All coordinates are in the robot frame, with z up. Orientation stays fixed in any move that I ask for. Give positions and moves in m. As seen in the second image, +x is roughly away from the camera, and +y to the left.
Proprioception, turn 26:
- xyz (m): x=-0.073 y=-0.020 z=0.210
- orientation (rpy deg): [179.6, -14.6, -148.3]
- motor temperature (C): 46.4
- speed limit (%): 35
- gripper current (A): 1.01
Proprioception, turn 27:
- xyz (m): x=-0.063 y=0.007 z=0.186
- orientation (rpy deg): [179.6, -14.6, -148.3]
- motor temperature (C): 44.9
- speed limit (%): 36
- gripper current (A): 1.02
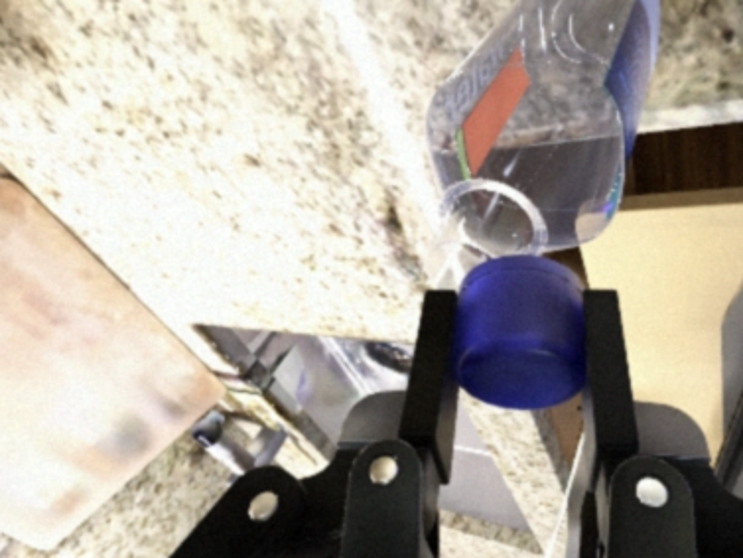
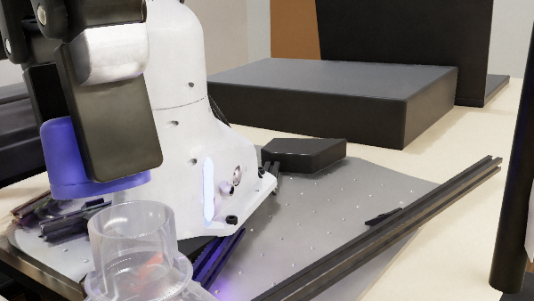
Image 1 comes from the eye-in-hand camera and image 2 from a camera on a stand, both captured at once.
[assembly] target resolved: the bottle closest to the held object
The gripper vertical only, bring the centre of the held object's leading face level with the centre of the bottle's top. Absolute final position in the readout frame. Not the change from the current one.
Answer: x=-0.063 y=0.007 z=0.181

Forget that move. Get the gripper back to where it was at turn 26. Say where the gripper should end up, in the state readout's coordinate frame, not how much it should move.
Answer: x=-0.073 y=-0.020 z=0.210
